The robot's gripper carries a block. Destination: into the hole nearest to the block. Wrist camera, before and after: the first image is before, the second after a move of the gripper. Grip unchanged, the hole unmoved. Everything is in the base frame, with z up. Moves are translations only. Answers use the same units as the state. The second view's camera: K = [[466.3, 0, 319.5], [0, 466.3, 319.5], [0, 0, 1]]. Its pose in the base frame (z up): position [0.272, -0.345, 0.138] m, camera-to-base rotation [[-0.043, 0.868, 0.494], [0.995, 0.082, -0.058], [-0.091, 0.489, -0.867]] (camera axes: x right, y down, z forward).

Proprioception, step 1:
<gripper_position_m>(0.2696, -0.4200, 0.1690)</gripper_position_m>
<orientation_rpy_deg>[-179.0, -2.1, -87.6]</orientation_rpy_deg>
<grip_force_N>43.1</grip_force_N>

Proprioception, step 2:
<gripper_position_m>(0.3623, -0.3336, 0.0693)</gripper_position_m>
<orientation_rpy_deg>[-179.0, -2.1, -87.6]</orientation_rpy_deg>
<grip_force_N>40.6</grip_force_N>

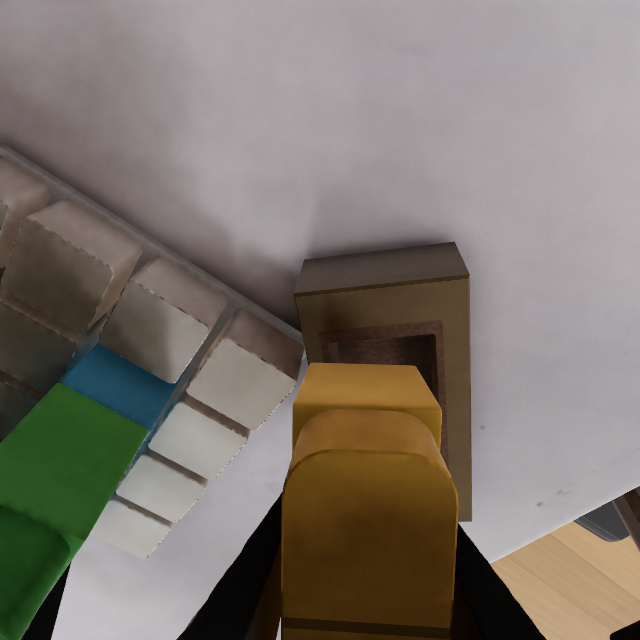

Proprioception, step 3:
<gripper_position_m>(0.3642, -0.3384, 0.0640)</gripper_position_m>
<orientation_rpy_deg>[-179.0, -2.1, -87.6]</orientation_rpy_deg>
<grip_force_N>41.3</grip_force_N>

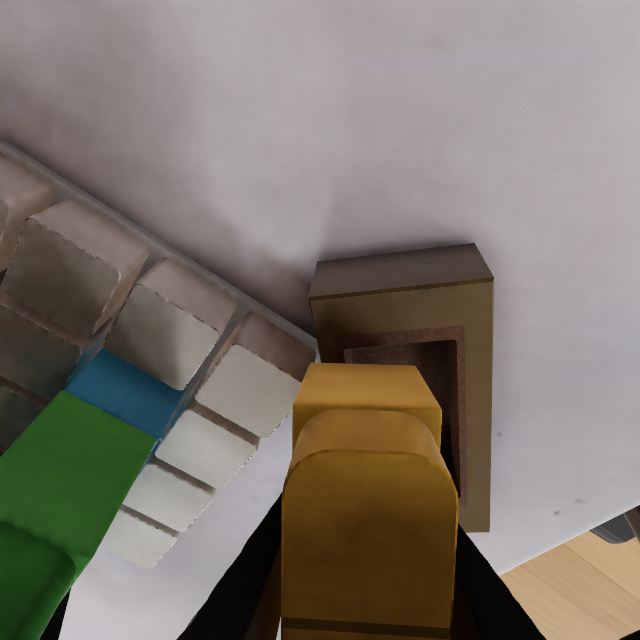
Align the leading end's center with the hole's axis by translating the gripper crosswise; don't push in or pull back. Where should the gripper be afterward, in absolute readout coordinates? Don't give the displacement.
(0.3628, -0.3241, 0.0640)
